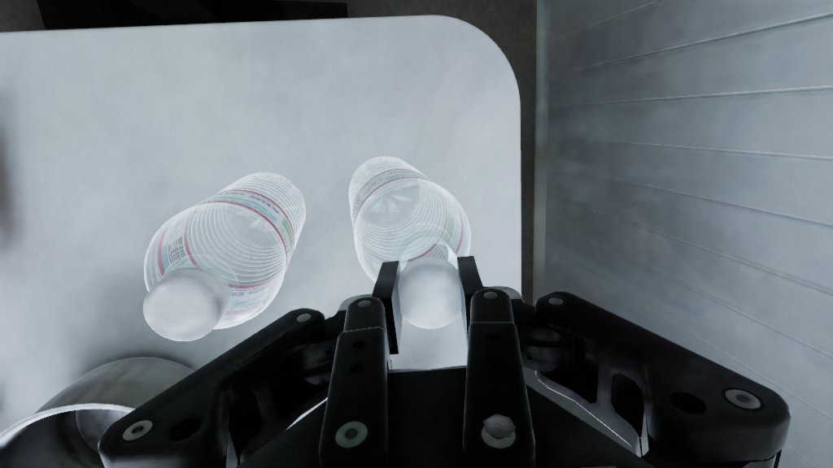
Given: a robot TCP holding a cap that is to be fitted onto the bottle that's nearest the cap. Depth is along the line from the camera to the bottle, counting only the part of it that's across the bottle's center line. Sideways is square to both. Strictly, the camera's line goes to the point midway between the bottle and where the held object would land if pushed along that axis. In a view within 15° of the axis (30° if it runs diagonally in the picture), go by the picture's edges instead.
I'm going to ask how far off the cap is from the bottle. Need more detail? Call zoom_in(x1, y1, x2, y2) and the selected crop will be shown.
zoom_in(310, 220, 470, 380)
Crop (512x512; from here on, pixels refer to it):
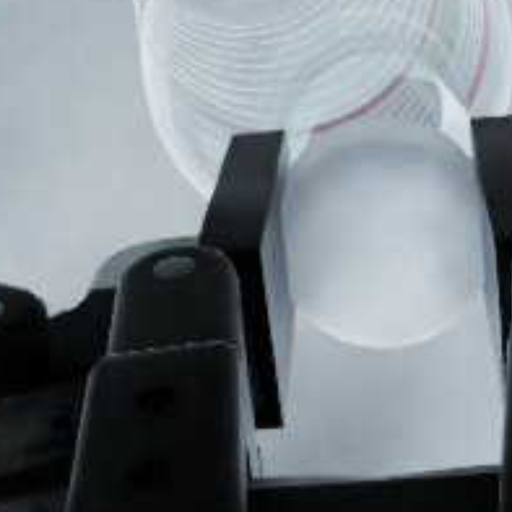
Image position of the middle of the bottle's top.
(374,132)
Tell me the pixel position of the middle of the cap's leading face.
(383,217)
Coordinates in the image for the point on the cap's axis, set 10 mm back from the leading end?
(383,244)
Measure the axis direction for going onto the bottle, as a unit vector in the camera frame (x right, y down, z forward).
[-0.19, -0.28, 0.94]
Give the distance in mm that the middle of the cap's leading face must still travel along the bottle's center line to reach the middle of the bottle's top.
16 mm
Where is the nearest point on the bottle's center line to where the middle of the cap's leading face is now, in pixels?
(401,174)
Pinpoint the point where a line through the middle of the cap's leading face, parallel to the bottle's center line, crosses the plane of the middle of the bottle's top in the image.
(358,171)
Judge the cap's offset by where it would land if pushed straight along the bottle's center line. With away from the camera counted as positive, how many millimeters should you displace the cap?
-4 mm
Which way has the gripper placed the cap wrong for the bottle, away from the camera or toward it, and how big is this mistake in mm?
Away from the camera, 4 mm.
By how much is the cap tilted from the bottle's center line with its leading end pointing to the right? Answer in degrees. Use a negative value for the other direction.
+9
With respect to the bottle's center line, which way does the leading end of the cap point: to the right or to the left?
Right
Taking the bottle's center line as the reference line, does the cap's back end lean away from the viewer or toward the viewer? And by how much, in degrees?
Toward, 11°
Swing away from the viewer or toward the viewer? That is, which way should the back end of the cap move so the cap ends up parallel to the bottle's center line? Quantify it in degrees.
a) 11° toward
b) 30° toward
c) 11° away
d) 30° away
c
